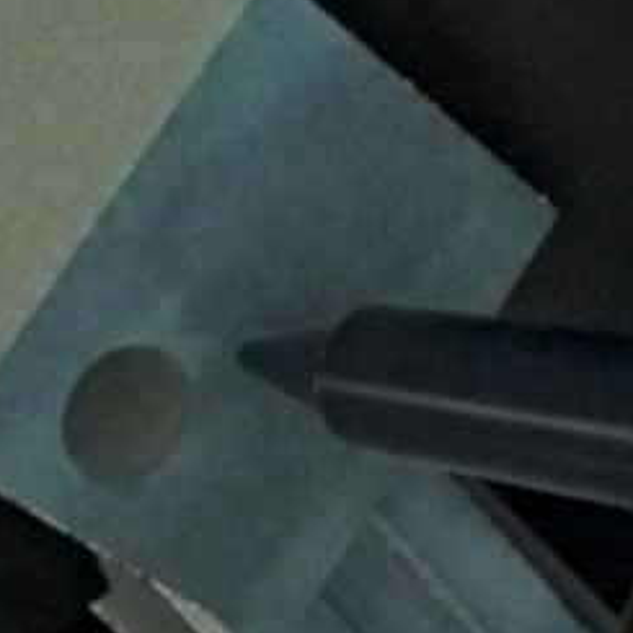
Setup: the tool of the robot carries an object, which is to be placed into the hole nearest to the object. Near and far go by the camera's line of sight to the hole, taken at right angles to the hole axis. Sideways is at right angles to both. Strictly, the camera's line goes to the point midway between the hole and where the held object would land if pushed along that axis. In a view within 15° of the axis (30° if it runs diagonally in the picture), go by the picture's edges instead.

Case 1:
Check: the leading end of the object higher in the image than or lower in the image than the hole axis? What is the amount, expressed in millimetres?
8.2 mm higher
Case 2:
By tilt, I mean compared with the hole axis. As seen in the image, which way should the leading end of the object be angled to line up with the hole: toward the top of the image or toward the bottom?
top
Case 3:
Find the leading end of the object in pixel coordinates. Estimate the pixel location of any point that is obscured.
(244, 355)
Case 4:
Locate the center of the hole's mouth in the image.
(127, 414)
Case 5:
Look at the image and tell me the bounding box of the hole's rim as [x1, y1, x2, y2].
[61, 345, 191, 483]
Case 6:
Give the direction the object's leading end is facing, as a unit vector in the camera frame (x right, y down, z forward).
[-0.69, 0.04, 0.73]
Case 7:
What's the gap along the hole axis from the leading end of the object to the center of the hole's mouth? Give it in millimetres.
9.4 mm
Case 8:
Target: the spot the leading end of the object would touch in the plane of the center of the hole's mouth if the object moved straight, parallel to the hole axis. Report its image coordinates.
(183, 317)
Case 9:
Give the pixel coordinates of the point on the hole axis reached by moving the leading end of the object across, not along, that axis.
(186, 457)
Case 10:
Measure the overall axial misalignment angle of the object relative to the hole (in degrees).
13
